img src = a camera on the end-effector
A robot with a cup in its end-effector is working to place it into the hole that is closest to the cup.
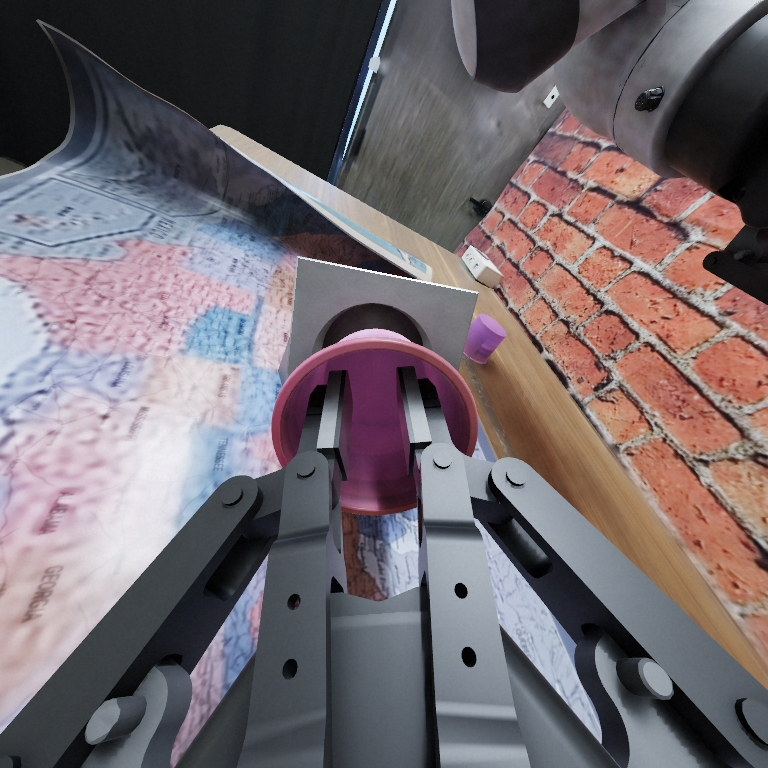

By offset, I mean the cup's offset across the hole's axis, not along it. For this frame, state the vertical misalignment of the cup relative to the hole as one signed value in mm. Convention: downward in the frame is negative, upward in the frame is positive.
-7 mm
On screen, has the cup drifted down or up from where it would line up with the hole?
Down
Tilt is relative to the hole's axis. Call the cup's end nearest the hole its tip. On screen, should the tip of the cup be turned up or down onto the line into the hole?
down
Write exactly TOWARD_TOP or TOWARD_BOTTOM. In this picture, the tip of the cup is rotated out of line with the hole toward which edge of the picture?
TOWARD_TOP
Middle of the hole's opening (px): (373, 367)
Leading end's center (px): (375, 381)
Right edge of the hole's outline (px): (434, 366)
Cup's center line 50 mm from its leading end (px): (376, 435)
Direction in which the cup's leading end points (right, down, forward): [-0.03, -0.39, 0.92]
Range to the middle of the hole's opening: 14.8 cm
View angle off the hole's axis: 12°
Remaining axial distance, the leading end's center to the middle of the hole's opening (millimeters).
Hard to tell when looking along the axis: about 3 to 19 mm. A look from the side would settle it.
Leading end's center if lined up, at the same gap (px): (372, 369)
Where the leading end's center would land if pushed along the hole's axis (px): (375, 379)
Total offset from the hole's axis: 7 mm
